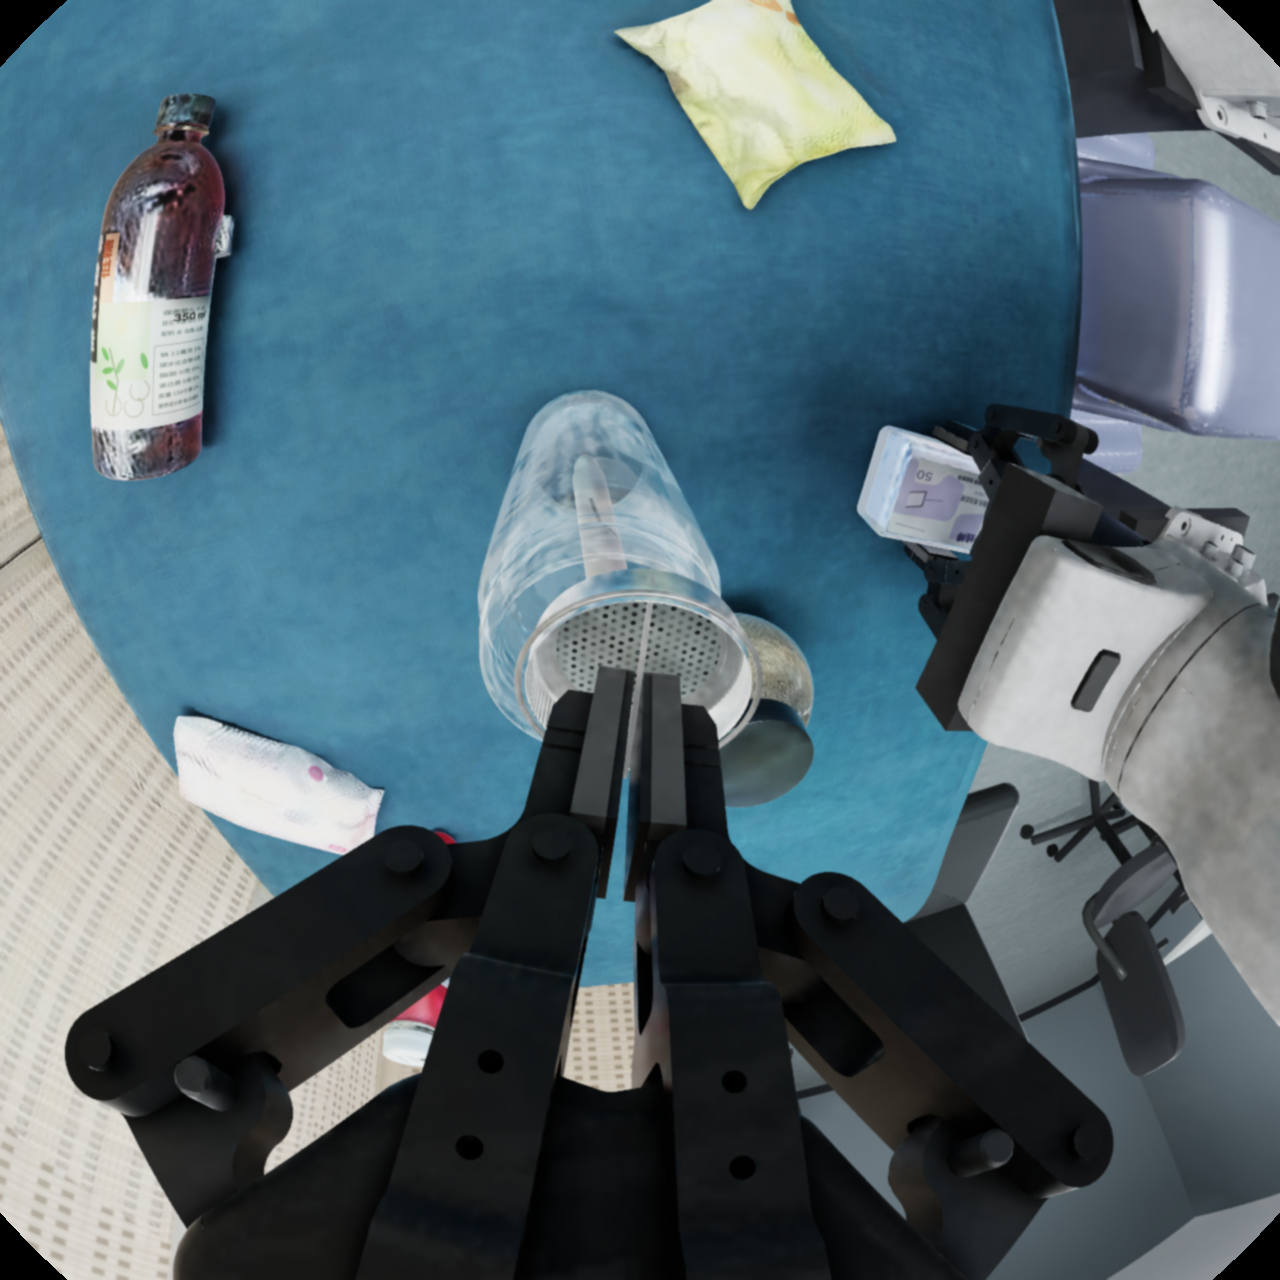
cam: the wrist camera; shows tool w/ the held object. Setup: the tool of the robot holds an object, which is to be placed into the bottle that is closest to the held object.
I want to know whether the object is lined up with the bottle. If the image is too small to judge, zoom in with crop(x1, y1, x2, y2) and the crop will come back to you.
crop(320, 360, 790, 830)
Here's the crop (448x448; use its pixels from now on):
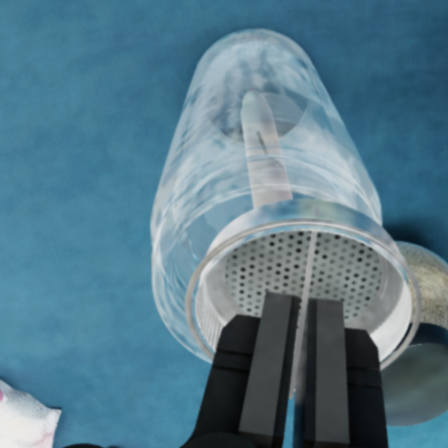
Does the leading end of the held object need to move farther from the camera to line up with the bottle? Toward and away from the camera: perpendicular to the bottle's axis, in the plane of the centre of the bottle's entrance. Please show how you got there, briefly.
Leading end at [303, 277], bottle at [272, 290]
Gap along the axis ≈ 5.1 mm
Pushed straight in, it lands at [301, 265]
Its miss has a component of 20.8 px closer to the camera
Scale that way ≈ 3.4 px/mm
Offset = 20.8 / 3.4 = 6.1 mm
So: Yes
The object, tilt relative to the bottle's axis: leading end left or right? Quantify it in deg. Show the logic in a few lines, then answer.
Leading end at [303, 277]
10 mm back along its center line: [303, 307]
If it were straight, that would be at [308, 303]
The difference has a component of 4.8 px left
At about 4.6 px/mm, that's 4.8 / 4.6 = 1.0 mm
Its tail end leans asin(1.0 / 10) = 6° that way, so its leading end points right
So: 6° right
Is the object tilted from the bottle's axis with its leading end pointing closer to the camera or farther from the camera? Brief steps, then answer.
Leading end at [303, 277]
10 mm back along its center line: [303, 307]
If it were straight, that would be at [308, 303]
The difference has a component of 3.4 px farther from the camera
At about 3.63 px/mm, that's 3.4 / 3.63 = 0.9 mm
Its tail end leans asin(0.9 / 10) = 5° that way, so its leading end points closer to the camera
So: Closer
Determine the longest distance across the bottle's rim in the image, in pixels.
217
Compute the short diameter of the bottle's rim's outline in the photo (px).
176
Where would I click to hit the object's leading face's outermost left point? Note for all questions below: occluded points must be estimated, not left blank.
[210, 283]
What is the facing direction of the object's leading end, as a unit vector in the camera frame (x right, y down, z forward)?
[-0.01, -0.63, 0.77]
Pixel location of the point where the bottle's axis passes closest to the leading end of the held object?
[273, 302]
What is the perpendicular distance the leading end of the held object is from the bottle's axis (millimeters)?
9.8
